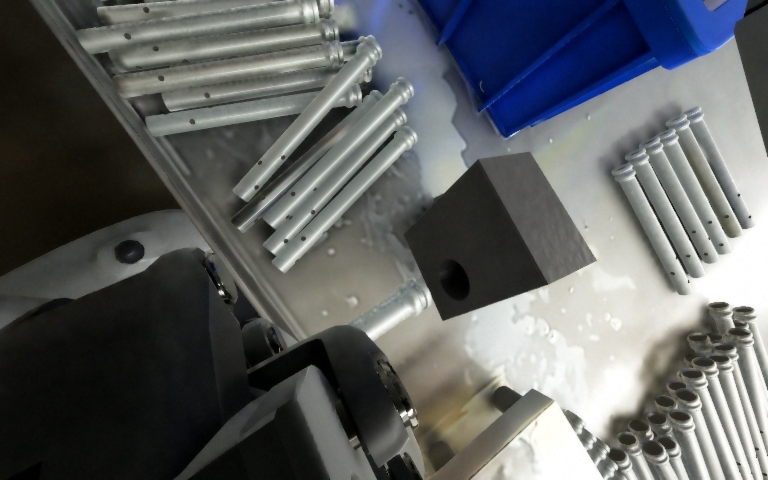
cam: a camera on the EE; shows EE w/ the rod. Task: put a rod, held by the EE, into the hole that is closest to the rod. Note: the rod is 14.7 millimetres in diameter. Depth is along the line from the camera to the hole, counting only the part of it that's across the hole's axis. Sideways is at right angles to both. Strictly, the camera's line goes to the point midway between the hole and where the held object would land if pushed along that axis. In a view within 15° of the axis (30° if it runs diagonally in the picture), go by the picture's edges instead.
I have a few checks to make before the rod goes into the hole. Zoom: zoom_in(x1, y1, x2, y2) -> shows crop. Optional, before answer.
zoom_in(360, 170, 550, 360)
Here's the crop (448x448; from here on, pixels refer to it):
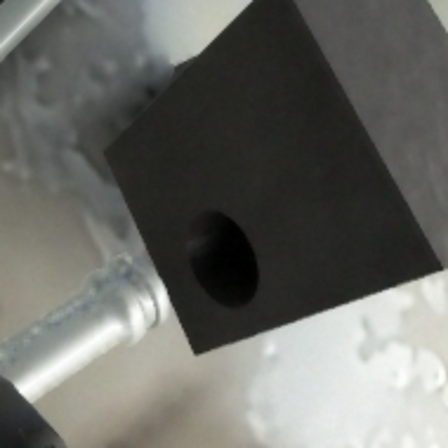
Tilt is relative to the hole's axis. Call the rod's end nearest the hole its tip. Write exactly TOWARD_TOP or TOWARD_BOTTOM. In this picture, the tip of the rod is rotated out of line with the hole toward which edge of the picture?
TOWARD_TOP
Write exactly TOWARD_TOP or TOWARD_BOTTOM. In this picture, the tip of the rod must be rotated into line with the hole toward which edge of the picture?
TOWARD_BOTTOM
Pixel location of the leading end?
(144,286)
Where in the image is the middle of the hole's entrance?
(220,259)
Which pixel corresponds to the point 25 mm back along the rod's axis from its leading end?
(36,358)
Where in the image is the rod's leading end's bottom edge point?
(165,321)
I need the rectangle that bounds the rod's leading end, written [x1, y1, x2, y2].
[117, 250, 172, 321]
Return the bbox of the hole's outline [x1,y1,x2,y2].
[186, 210, 258, 308]
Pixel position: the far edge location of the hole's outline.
(192,270)
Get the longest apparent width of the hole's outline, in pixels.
104 px
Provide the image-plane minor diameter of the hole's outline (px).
63 px
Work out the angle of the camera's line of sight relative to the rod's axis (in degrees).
61 degrees
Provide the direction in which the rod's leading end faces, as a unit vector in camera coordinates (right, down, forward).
[0.79, -0.41, 0.46]
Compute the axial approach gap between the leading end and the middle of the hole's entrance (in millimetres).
18.8 mm
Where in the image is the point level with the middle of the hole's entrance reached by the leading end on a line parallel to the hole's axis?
(219,257)
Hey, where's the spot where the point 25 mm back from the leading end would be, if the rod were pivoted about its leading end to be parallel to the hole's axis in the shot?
(26,331)
